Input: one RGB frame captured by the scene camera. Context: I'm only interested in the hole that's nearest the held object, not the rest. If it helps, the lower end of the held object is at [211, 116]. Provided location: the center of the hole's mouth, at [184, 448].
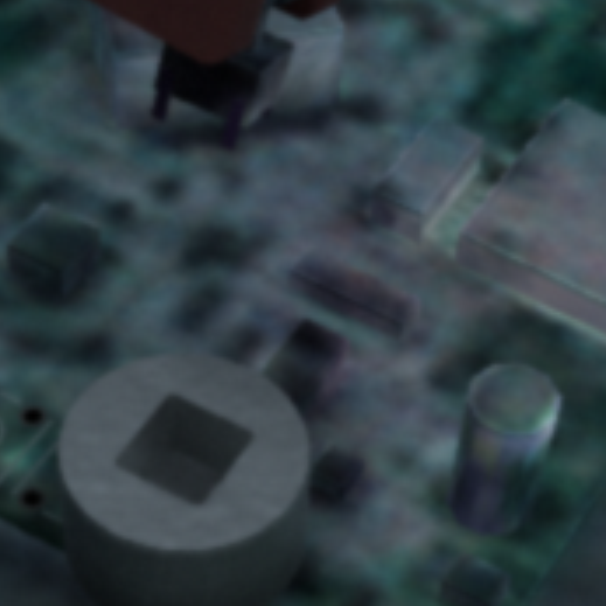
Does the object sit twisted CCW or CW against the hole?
It sits twisted 8° CCW.

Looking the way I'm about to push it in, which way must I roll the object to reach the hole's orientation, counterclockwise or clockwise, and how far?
Clockwise, 8°.

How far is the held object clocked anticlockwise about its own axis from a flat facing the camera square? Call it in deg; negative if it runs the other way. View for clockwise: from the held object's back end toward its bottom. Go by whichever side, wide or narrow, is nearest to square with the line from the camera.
-15
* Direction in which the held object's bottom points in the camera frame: [-0.31, 0.77, 0.56]
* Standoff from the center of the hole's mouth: 24.8 mm

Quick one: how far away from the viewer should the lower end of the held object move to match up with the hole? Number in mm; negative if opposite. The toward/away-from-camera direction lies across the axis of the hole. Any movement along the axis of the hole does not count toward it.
-6.2
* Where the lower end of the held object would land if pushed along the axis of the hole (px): [210, 378]
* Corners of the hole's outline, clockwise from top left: [170, 391], [256, 434], [199, 508], [111, 463]

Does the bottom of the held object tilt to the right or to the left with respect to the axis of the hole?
Left
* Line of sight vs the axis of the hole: 38°

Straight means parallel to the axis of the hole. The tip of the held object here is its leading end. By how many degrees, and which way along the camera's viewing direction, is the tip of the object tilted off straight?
19° toward the camera

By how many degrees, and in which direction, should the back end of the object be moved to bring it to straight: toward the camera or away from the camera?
19°, toward the camera
